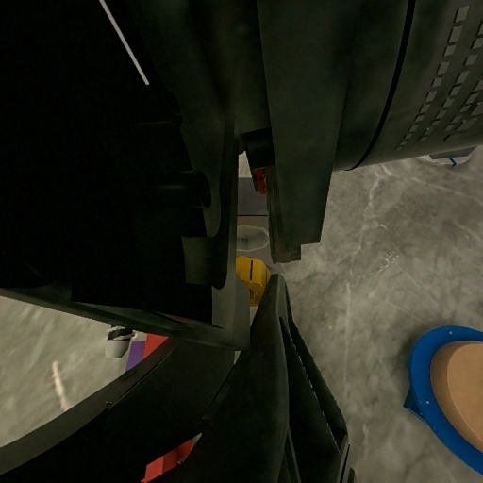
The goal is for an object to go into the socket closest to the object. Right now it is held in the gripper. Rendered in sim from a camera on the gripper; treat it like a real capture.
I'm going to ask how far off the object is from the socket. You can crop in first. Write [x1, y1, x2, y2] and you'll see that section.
[180, 220, 290, 330]
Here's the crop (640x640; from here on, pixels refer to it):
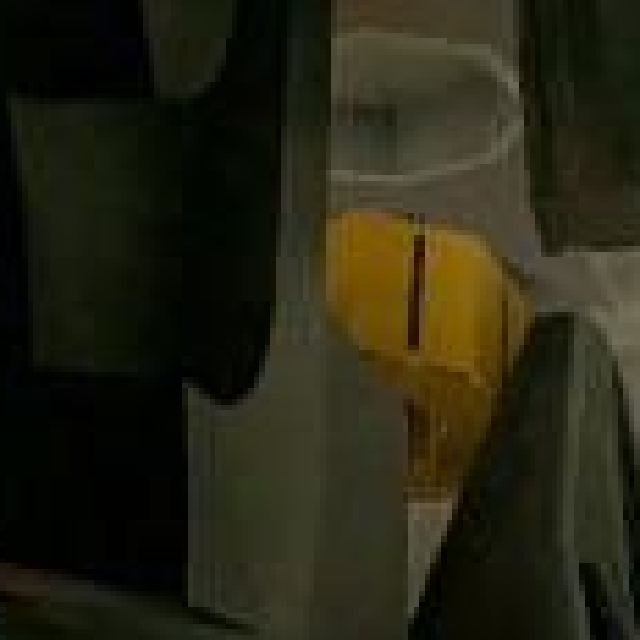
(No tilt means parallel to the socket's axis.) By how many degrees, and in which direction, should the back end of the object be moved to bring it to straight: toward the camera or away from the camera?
15°, away from the camera
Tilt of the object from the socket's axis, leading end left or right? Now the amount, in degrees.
5 degrees right
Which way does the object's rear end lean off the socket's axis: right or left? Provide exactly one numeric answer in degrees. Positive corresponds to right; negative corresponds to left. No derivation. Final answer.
-5
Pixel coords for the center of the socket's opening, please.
[382, 115]
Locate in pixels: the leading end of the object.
[381, 298]
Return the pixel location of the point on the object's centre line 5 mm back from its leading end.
[377, 335]
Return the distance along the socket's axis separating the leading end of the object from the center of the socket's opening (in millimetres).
24
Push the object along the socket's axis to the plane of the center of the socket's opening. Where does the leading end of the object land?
[380, 115]
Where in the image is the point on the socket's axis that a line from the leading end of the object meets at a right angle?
[382, 298]
